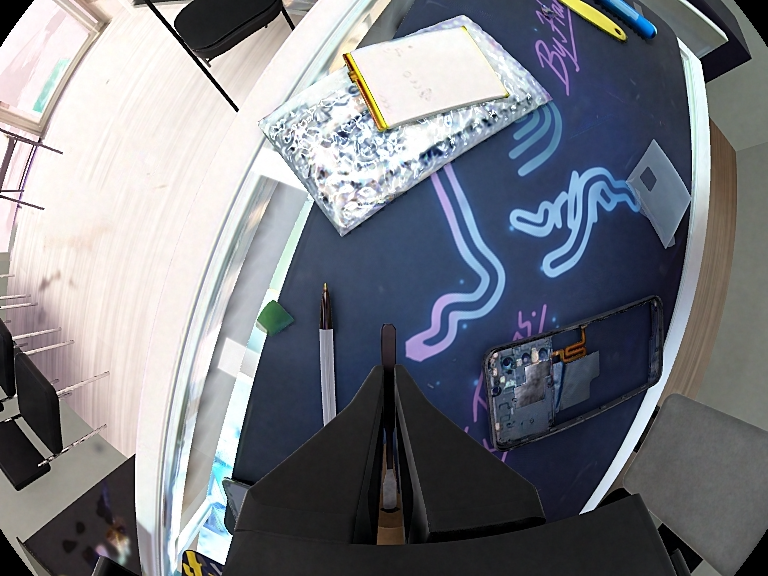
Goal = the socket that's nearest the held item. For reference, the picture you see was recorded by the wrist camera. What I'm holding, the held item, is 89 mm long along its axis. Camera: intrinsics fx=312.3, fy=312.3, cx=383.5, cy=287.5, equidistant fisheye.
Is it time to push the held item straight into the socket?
Yes. It's lined up and straight, so slide it straight in.
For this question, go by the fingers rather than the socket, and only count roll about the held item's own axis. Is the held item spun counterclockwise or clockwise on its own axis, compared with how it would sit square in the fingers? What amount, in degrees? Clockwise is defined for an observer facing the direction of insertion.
Unclear from this view: probably between 12° clockwise and 16° counterclockwise. I'd look again from closer, or from another side.
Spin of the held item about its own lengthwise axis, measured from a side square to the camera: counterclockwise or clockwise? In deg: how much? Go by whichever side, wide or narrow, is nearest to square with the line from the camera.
Unclear from this view: probably between 11° clockwise and 17° counterclockwise. A closer look or another angle would help.
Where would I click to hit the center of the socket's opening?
(390, 509)
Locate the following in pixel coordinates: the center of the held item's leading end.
(389, 508)
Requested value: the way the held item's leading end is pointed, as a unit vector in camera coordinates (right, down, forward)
[0.01, 1.00, 0.06]
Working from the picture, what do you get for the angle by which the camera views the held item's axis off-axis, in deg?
46°
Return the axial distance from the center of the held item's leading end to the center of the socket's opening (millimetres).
0.1 mm
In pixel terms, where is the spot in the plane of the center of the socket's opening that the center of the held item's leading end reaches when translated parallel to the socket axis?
(389, 508)
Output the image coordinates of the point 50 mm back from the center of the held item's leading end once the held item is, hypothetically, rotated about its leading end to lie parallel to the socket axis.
(390, 419)
